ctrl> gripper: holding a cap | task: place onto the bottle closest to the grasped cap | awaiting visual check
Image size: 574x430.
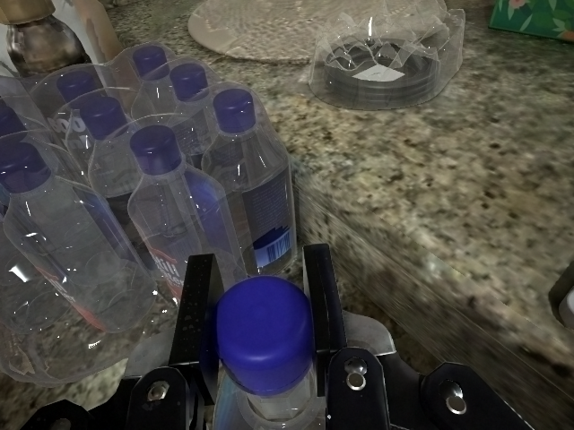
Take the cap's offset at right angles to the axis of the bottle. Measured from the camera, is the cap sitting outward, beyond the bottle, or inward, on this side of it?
Outward
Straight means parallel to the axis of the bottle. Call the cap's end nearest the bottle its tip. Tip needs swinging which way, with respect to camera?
Away from the camera.
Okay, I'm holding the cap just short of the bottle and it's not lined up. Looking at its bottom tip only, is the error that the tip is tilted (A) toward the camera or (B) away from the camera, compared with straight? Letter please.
A
